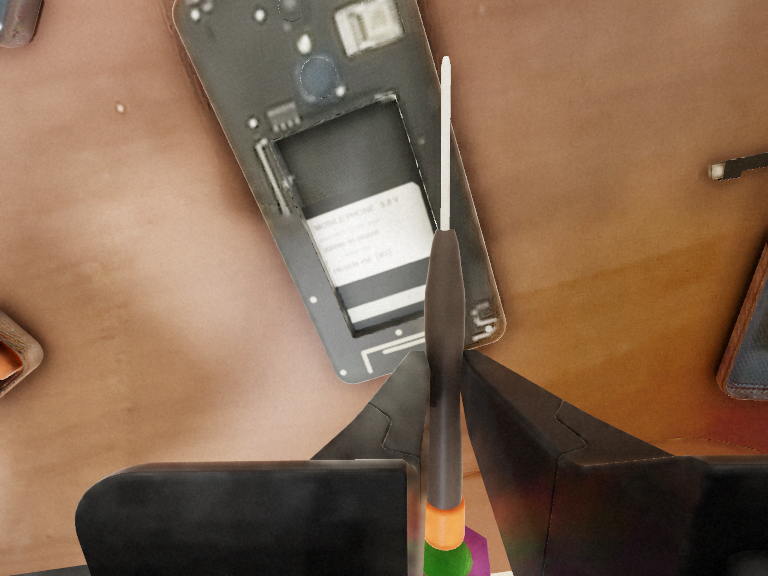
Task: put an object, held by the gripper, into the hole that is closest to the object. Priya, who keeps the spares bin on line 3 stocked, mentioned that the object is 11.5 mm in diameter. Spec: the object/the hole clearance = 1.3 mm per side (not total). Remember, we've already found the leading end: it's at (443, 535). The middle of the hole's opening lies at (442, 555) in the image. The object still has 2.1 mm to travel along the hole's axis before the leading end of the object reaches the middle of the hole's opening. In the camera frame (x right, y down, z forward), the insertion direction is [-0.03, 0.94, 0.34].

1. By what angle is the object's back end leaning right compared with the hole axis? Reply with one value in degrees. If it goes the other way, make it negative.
-5
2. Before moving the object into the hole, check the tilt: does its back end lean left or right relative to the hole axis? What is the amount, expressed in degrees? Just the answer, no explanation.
left, 5°
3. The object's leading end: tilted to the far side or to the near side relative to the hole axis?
near side
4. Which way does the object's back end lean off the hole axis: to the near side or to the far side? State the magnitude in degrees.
far side, 7°
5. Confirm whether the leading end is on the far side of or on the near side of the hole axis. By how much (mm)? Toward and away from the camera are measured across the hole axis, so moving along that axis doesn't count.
far side, 4.1 mm
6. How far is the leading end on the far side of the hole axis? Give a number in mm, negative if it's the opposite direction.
4.1
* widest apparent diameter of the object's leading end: 42 px
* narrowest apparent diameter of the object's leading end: 33 px
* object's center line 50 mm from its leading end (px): (444, 367)
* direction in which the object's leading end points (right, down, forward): [0.03, 0.98, 0.20]
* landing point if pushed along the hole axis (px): (442, 541)
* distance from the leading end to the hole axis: 4.1 mm
